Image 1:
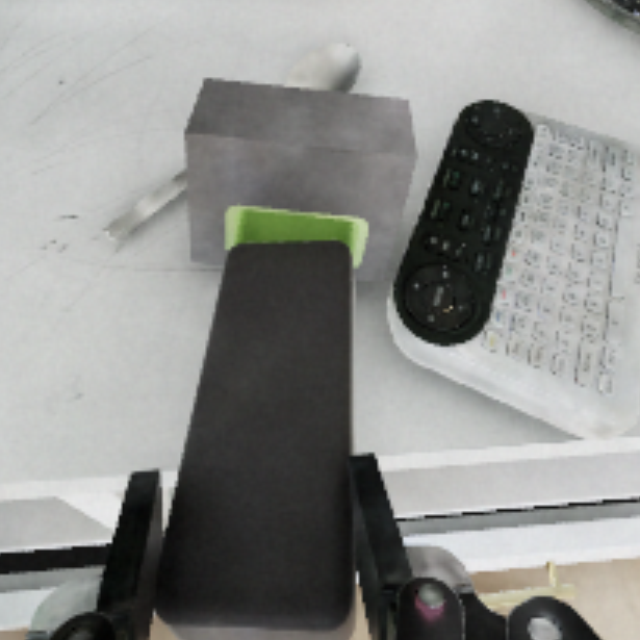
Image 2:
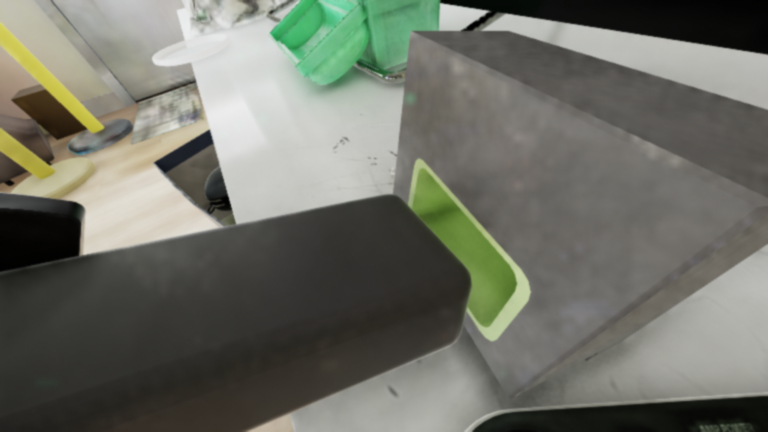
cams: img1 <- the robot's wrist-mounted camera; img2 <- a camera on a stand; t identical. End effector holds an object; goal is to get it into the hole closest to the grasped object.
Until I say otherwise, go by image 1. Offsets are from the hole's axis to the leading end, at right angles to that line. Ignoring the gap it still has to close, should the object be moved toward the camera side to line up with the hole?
Yes

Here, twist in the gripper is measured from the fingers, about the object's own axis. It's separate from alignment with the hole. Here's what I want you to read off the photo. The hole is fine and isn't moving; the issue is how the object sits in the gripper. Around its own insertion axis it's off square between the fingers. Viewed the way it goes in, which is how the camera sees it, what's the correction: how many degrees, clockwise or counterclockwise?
9 degrees clockwise

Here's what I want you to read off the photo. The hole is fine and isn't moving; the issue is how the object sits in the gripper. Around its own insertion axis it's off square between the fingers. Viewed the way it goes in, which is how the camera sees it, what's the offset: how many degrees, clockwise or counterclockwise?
9 degrees counterclockwise

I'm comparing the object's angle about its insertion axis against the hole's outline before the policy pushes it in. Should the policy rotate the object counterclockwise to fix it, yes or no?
No.

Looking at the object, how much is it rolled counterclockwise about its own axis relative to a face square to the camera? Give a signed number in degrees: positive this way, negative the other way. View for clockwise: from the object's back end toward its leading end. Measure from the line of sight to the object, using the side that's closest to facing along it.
11
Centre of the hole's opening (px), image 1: [295, 238]
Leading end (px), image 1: [292, 258]
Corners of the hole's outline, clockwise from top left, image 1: [234, 208], [361, 221], [352, 266], [234, 253]
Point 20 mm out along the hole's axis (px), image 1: [291, 281]
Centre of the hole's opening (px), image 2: [449, 240]
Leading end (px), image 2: [428, 254]
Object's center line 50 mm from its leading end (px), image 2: [246, 308]
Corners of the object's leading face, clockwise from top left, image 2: [400, 192], [479, 274], [465, 335], [399, 243]
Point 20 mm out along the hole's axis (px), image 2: [386, 258]
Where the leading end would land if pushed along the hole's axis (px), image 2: [445, 250]
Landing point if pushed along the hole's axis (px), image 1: [293, 246]

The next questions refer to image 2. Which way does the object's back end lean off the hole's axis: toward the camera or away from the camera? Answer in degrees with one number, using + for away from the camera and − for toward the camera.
0
